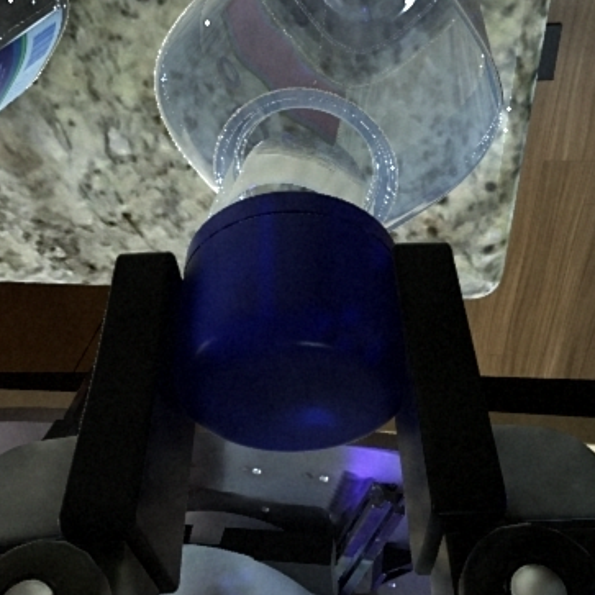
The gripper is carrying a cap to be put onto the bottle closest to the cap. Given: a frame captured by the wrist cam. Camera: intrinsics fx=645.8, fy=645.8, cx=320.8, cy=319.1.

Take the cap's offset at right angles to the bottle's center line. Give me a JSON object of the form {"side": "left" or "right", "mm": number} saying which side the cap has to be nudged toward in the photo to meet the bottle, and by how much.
{"side": "left", "mm": 2.0}
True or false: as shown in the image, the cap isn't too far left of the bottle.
True
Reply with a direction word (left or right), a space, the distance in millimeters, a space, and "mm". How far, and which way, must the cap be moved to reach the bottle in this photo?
left 2.0 mm
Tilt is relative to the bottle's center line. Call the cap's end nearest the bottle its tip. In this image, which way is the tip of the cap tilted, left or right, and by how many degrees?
Left, 11 degrees
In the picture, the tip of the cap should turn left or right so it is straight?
right
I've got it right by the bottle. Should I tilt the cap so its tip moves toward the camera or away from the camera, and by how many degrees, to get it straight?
Tip away from the camera, 8°
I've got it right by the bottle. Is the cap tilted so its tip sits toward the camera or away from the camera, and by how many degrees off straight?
Tip toward the camera, 8°
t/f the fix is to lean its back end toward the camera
true
